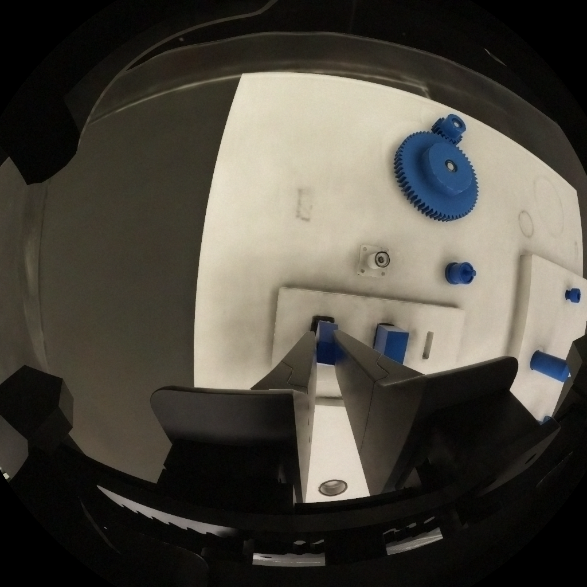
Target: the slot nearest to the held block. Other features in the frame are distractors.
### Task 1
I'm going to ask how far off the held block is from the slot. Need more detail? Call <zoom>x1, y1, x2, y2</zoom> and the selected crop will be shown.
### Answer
<zoom>270, 290, 370, 390</zoom>
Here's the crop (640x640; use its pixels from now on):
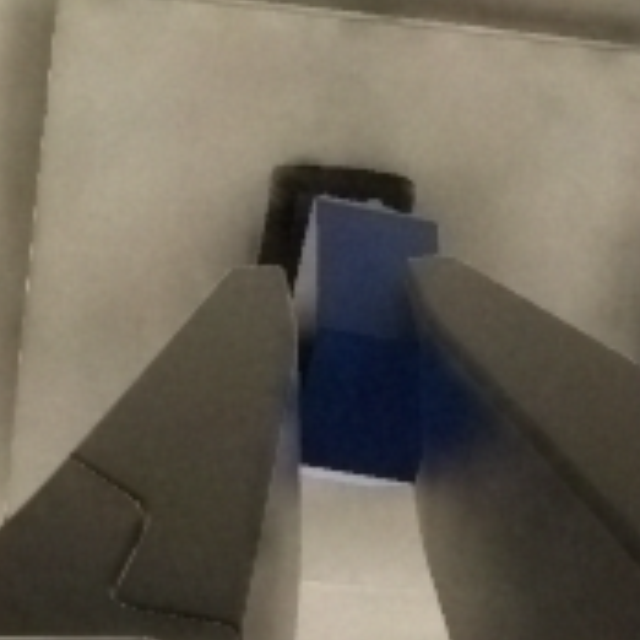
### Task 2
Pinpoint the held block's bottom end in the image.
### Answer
x=333, y=308
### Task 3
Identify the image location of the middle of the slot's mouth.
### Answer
x=325, y=308
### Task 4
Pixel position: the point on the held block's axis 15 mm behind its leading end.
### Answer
x=350, y=358
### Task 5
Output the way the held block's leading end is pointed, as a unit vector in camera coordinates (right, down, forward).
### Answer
[0.03, -0.06, 1.00]
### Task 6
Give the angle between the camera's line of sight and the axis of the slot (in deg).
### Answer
15.2°
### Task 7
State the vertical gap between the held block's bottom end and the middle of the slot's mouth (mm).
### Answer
0.3 mm
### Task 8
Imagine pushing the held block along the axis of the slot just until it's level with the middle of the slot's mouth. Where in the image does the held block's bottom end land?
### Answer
x=333, y=307
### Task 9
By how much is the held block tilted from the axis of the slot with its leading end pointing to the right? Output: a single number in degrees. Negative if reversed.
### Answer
-0.3
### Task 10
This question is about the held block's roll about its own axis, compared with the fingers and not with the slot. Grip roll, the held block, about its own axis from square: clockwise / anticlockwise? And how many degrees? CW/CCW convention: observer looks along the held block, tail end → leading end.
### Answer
clockwise, 14.4°
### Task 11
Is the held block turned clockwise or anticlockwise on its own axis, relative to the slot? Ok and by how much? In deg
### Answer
clockwise, 4.7°
